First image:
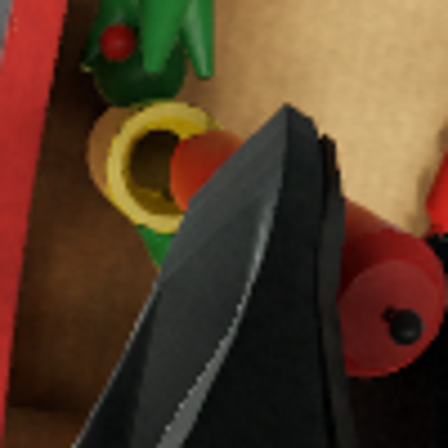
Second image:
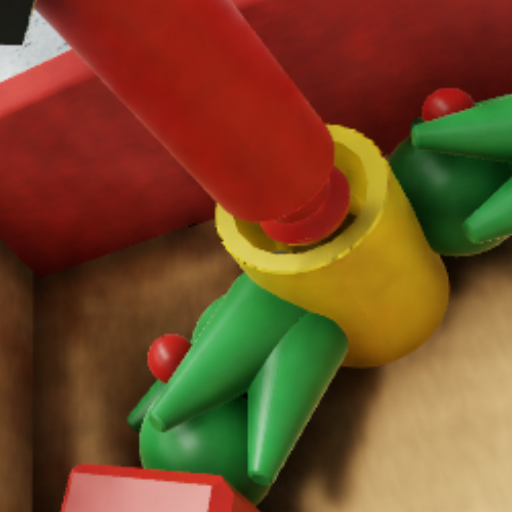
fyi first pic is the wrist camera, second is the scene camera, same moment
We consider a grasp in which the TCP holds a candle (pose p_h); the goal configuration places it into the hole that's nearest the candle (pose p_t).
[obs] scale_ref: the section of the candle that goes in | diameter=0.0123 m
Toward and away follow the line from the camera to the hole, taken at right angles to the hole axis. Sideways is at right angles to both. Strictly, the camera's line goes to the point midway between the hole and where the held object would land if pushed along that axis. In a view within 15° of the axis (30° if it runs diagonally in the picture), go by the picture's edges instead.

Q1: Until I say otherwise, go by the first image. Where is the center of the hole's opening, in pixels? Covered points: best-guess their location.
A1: (171, 167)

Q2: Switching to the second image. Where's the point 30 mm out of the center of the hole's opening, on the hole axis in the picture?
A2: (202, 52)

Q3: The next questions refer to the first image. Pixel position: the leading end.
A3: (201, 164)

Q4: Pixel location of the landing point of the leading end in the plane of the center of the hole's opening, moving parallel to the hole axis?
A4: (197, 163)

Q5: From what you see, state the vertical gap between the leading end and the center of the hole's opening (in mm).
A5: 2 mm

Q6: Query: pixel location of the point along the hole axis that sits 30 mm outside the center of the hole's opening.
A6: (215, 189)

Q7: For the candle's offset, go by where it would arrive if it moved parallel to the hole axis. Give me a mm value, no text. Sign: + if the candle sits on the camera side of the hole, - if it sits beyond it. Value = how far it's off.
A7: -4

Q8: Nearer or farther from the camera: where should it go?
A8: nearer

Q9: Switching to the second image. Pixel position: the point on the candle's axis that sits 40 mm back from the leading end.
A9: (142, 13)

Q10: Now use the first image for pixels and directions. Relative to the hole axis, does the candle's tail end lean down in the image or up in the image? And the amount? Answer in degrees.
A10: Down, 4 deg

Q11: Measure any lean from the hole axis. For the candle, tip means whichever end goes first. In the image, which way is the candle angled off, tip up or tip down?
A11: Tip up

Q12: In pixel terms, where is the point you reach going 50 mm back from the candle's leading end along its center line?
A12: (293, 238)

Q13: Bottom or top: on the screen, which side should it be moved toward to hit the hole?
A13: bottom

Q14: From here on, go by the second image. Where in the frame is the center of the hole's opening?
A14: (297, 194)

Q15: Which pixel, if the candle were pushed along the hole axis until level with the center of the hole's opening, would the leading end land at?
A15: (315, 218)

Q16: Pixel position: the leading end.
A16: (308, 208)

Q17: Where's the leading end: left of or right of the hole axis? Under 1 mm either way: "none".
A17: none
